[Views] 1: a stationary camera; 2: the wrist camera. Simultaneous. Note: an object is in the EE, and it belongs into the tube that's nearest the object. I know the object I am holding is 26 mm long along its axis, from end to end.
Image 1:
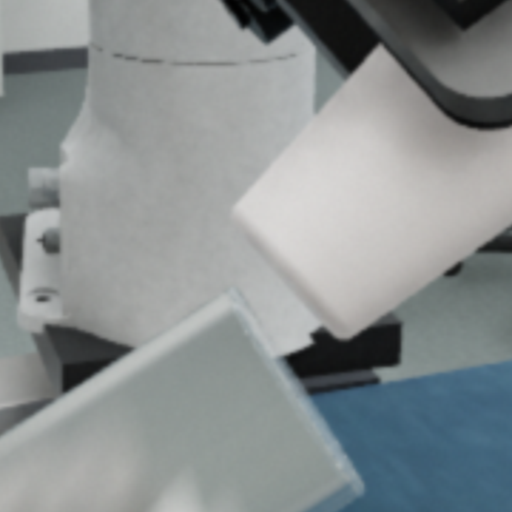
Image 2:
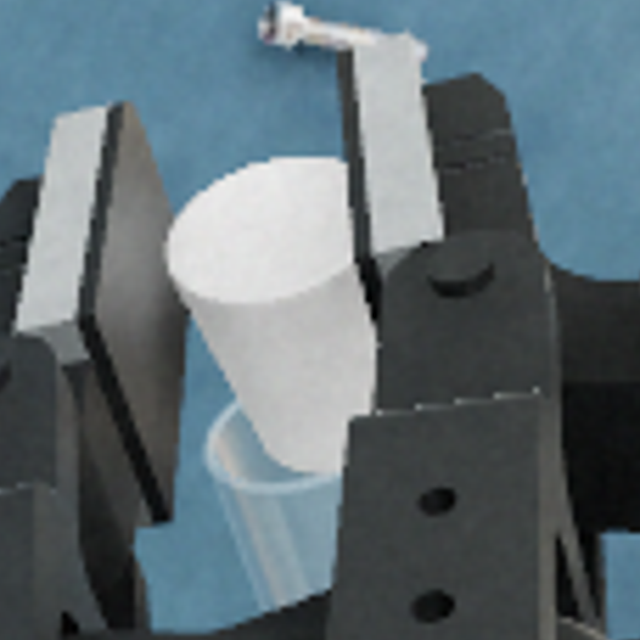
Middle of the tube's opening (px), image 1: [299, 385]
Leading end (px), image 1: [284, 278]
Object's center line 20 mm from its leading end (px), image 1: [452, 128]
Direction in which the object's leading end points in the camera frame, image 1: [-0.75, 0.66, -0.05]
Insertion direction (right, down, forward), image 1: [-0.84, 0.54, 0.01]
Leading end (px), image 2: [336, 423]
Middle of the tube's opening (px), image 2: [299, 423]
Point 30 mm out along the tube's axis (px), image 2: [217, 179]
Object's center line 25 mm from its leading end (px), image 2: [275, 234]
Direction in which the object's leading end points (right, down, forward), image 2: [0.29, 0.71, 0.64]
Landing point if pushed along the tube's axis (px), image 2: [346, 454]
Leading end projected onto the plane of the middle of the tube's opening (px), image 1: [245, 303]

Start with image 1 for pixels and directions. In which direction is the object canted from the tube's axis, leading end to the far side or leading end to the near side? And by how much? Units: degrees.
Near side, 1 degree

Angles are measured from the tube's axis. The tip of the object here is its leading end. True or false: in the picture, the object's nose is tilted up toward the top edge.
False

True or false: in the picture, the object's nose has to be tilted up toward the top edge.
True

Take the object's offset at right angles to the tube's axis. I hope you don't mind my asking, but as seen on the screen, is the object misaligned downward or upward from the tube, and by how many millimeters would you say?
Upward, 8.5 mm

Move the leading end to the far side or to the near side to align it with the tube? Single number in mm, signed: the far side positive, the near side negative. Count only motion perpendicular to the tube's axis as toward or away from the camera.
2.7

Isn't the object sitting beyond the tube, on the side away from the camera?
No

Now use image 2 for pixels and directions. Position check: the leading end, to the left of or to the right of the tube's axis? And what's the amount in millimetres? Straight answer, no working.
Right, 3.7 mm
